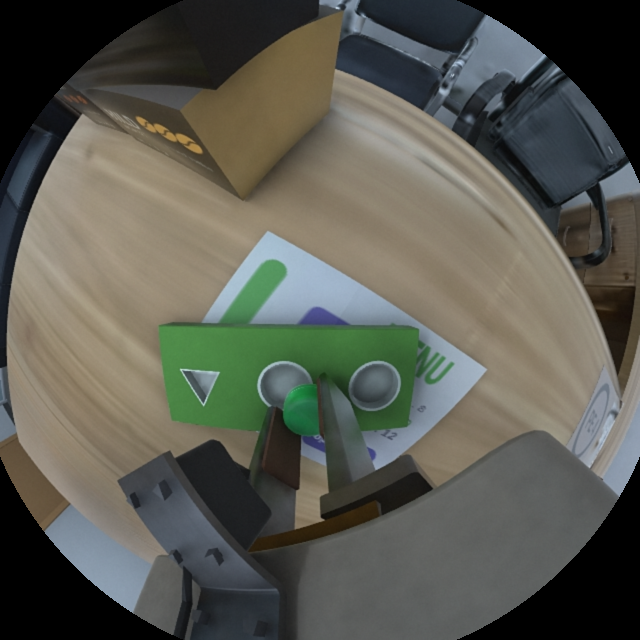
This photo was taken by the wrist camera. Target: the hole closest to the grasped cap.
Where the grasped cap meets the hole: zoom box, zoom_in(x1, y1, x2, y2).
zoom_in(230, 320, 410, 500)
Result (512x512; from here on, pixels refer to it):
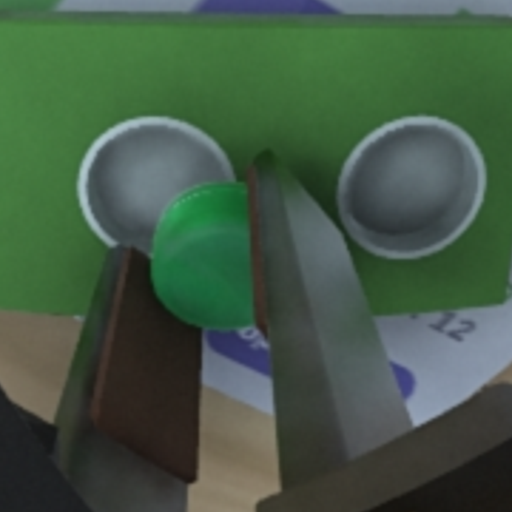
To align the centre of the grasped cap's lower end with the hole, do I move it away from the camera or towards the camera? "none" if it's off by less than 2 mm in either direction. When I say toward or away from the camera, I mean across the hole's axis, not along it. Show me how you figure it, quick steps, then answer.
Leading end at (224, 237), hole at (156, 193)
Gap along the axis ≈ 3.4 mm
Pushed straight in, it lands at (224, 230)
Its miss has a component of 29.8 px away from the camera
Scale that way ≈ 4.14 px/mm
Offset = 29.8 / 4.14 = 7.2 mm
So: towards
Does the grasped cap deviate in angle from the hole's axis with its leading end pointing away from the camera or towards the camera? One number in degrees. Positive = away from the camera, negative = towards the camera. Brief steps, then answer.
Leading end at (224, 237)
10 mm back along its center line: (225, 265)
If it were straight, that would be at (224, 258)
The difference has a component of 7.8 px away from the camera
At about 4.29 px/mm, that's 7.8 / 4.29 = 1.8 mm
Its tail end leans asin(1.8 / 10) = 10° that way, so its leading end points towards the camera
So: -10
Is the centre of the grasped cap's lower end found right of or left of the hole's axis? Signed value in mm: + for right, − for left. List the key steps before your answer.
Leading end at (224, 237), hole at (156, 193)
Gap along the axis ≈ 3.4 mm
Pushed straight in, it lands at (224, 230)
Its miss has a component of 70.8 px right
Scale that way ≈ 4.61 px/mm
Offset = 70.8 / 4.61 = 15.4 mm
So: 15.4
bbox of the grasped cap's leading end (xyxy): [156, 180, 291, 287]
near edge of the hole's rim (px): (162, 125)
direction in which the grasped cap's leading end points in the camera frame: [-0.06, -0.28, 0.96]
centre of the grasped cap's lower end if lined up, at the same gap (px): (155, 199)
